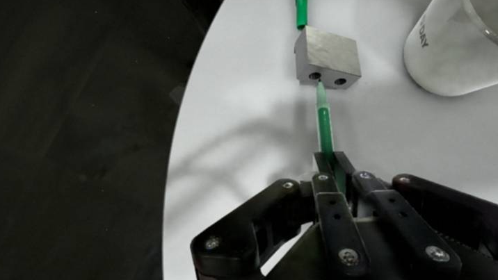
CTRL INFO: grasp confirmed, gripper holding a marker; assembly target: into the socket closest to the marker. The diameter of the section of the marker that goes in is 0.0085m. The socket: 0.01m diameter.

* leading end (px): (319, 77)
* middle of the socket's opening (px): (314, 76)
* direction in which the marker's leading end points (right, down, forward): [-0.03, -0.93, 0.36]
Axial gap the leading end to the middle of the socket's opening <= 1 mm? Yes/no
yes
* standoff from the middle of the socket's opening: 0.1 mm
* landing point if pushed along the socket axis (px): (319, 77)
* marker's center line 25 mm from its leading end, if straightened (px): (321, 104)
